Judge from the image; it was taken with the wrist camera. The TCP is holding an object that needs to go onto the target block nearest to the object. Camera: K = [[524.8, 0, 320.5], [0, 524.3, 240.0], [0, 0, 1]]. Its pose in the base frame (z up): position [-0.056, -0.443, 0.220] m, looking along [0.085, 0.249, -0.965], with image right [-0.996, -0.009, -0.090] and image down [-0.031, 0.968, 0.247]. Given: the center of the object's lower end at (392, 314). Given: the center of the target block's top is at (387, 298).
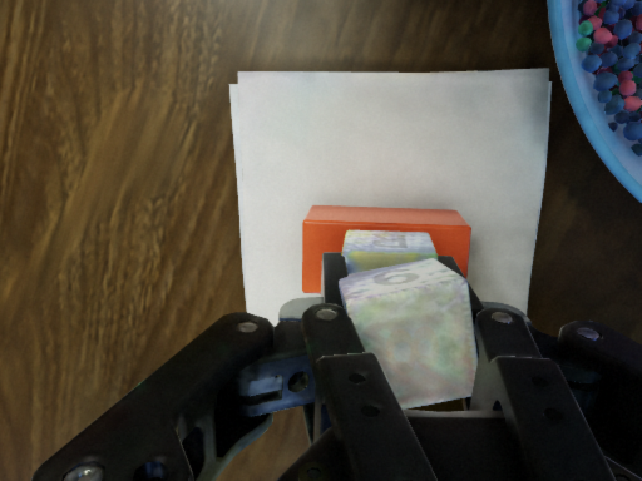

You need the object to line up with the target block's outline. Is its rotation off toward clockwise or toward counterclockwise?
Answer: It's off toward counterclockwise.

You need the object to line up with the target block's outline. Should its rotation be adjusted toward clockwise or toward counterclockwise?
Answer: It should be adjusted toward clockwise.

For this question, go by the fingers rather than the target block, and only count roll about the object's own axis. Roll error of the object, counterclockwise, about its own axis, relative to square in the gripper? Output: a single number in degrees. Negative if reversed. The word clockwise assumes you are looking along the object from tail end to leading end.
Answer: 11

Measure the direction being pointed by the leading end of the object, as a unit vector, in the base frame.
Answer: [0.13, 0.11, -0.99]

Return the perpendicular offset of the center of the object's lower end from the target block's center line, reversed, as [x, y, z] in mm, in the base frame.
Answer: [1.2, -1.7, 0.0]

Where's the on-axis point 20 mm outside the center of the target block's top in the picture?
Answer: (390, 323)

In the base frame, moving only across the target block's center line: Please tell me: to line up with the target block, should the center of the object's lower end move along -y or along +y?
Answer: -y

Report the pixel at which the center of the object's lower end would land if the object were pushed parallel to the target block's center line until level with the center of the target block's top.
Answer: (391, 303)

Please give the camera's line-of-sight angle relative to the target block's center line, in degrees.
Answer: 21°

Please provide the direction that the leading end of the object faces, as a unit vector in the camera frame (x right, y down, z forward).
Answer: [-0.04, -0.14, 0.99]

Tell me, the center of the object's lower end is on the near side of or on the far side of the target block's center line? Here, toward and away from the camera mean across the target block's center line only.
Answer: far side

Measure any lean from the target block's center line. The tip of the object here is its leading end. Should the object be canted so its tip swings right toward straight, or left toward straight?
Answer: Right

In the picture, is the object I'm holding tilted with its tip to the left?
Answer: Yes

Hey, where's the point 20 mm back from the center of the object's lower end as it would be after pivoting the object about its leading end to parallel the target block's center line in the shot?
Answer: (396, 344)

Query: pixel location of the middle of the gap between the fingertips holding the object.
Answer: (383, 280)

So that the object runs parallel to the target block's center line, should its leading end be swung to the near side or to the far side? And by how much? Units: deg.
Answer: near side, 5°

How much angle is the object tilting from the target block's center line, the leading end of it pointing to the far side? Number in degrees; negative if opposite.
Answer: 5

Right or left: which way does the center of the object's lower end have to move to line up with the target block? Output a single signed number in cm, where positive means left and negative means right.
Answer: 0.10

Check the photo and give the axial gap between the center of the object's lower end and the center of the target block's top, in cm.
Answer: 0.92 cm
